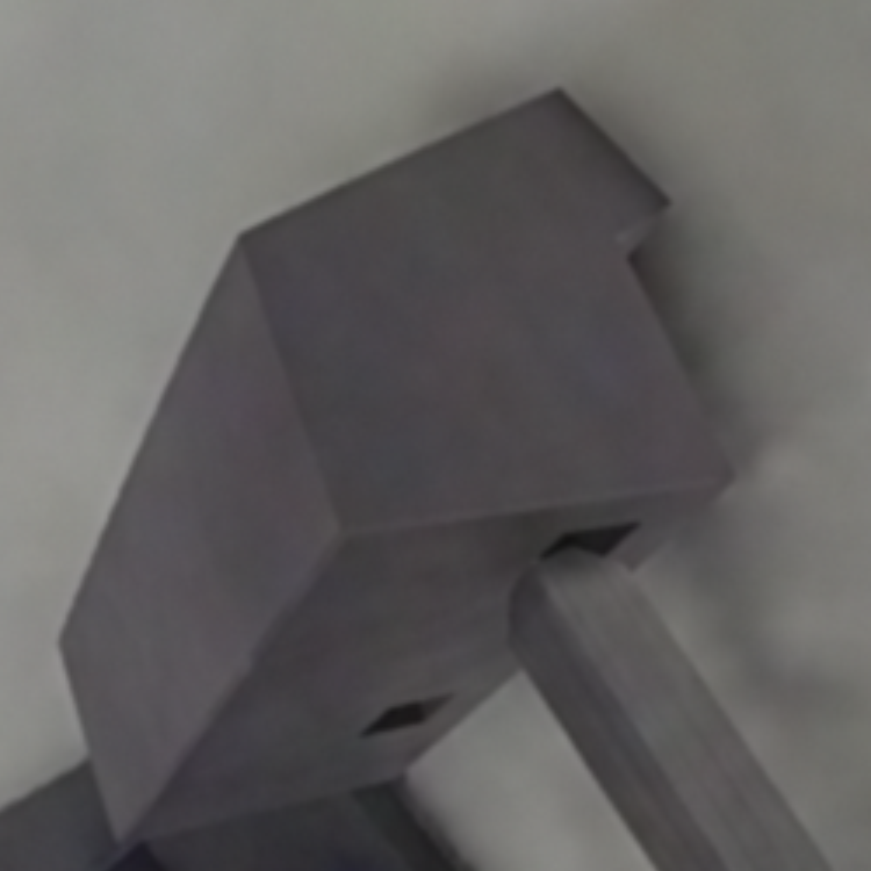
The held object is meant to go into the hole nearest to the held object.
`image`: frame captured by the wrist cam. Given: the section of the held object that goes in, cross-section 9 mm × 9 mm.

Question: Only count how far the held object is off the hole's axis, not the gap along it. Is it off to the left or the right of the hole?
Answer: left
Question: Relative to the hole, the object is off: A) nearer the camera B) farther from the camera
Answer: A
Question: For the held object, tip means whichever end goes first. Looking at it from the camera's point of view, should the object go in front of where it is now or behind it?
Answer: behind
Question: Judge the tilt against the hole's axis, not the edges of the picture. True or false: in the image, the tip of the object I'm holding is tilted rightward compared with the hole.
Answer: False
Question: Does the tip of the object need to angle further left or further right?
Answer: Further right
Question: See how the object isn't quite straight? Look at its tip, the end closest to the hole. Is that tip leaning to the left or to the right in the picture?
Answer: Left
